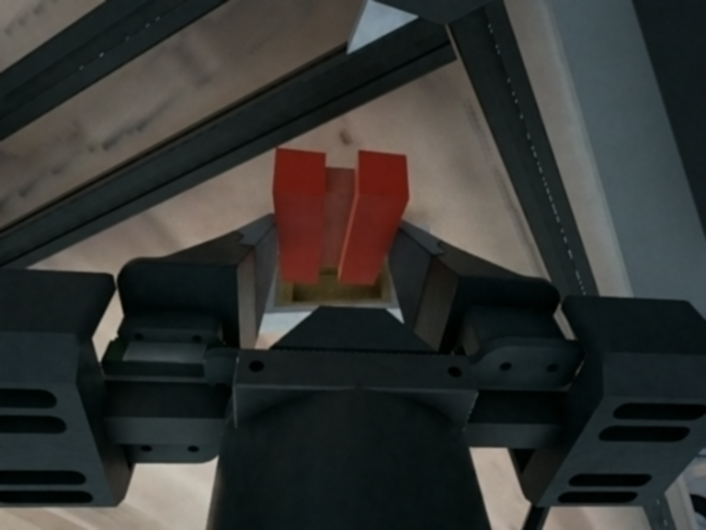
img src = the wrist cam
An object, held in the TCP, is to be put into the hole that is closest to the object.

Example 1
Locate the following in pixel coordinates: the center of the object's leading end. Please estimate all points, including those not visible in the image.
(328, 265)
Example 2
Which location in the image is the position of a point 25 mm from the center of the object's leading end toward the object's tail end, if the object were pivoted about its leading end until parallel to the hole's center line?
(320, 236)
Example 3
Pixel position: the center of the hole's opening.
(332, 278)
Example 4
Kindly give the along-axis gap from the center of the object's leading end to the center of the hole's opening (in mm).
17
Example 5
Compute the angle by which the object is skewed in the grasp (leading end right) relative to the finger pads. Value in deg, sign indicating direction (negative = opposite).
0.4
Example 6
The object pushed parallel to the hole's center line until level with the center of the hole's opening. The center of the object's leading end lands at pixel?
(332, 282)
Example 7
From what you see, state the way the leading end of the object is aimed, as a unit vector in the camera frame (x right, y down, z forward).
[-0.11, 0.46, 0.88]
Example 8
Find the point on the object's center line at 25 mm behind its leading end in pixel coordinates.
(332, 236)
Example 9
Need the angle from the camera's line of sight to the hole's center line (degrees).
27.4
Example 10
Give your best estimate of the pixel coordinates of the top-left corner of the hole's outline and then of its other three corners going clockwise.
(286, 259), (380, 255), (381, 298), (283, 302)
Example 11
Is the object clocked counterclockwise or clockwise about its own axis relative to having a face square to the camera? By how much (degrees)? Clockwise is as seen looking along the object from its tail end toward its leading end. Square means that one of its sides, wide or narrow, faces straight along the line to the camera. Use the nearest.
6.8 degrees counterclockwise
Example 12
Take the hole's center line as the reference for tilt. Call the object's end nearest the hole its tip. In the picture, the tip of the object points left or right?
left
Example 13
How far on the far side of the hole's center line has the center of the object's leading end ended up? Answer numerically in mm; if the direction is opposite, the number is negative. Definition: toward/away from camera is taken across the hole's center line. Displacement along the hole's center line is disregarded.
-2
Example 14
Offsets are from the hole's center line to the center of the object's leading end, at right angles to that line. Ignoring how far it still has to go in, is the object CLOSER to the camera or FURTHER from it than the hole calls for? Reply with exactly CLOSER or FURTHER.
CLOSER
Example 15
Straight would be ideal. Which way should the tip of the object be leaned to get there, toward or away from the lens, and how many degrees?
Toward the lens, 3.2°
